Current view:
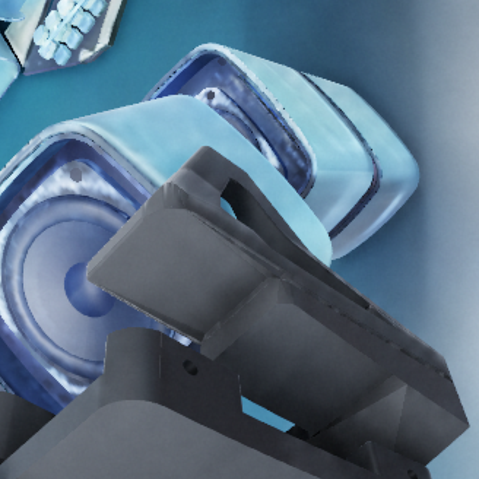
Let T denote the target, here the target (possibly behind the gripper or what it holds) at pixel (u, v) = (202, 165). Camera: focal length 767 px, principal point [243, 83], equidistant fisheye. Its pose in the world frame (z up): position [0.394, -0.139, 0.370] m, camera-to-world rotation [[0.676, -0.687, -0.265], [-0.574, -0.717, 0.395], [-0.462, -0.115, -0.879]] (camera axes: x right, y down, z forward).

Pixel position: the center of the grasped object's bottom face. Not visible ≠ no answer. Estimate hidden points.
[186, 241]
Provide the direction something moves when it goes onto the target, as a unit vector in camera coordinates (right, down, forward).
[0.46, 0.12, 0.88]
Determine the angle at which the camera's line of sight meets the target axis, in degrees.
31
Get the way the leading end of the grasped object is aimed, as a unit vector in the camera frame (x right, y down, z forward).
[0.31, -0.08, 0.95]
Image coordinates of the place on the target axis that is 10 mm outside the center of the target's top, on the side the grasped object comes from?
[188, 164]
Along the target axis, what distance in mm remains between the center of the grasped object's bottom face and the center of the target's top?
44.2 mm
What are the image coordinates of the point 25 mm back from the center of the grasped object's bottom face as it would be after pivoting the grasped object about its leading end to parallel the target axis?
[138, 247]
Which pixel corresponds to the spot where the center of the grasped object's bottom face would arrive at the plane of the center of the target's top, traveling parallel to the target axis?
[253, 233]
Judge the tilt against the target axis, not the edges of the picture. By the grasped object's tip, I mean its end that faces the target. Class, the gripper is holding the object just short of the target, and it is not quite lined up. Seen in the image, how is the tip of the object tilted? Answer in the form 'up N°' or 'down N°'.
up 12°
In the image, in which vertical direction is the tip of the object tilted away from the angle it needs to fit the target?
Up
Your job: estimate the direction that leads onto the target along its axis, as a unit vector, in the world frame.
[0.00, 0.00, -1.00]
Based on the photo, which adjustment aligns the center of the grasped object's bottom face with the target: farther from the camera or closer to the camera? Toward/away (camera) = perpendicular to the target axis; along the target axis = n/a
Farther
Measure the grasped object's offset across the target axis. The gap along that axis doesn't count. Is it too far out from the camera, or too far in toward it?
Too far in toward the camera, 19.5 mm.
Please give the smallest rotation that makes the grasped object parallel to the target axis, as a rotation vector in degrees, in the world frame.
[-15, 1, 0]
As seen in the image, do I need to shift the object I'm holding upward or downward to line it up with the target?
upward
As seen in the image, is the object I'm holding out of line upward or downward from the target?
downward
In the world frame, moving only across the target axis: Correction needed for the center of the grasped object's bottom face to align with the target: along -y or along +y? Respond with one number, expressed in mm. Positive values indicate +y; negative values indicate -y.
31.8
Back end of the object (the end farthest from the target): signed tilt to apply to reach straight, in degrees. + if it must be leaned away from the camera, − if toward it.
8°
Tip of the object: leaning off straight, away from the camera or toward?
Away
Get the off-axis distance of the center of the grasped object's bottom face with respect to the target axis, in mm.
31.8
